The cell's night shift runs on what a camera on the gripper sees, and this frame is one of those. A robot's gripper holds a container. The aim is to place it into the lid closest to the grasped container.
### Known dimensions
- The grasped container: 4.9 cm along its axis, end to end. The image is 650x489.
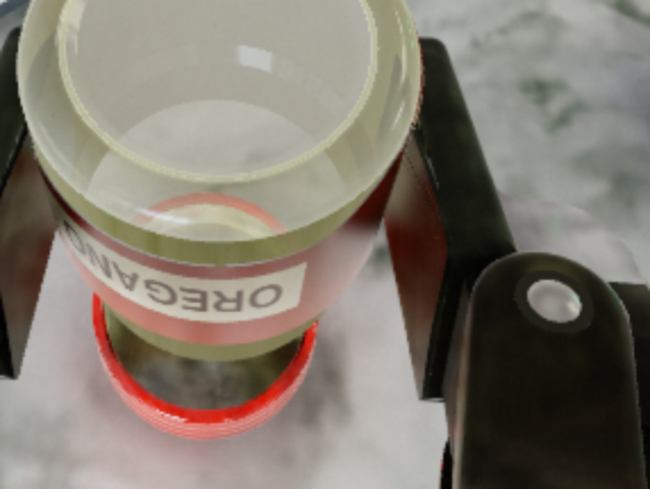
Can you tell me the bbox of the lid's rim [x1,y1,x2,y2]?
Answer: [101, 199, 309, 411]
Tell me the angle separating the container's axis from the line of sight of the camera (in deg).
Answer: 23
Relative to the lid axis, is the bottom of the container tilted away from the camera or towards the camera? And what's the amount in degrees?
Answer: 0°
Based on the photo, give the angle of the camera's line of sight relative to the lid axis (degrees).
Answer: 19
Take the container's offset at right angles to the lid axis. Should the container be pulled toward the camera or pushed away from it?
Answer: pushed
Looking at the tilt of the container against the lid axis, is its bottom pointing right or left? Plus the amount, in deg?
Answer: 0°
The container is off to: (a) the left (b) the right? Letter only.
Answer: b
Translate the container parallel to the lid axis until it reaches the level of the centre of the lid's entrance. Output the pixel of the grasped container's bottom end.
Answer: [215, 322]
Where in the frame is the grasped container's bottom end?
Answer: [216, 218]
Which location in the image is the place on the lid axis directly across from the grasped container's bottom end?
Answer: [203, 188]
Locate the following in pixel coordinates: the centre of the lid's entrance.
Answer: [205, 297]
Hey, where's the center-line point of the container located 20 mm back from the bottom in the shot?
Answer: [216, 155]
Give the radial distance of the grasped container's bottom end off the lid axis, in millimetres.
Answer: 5
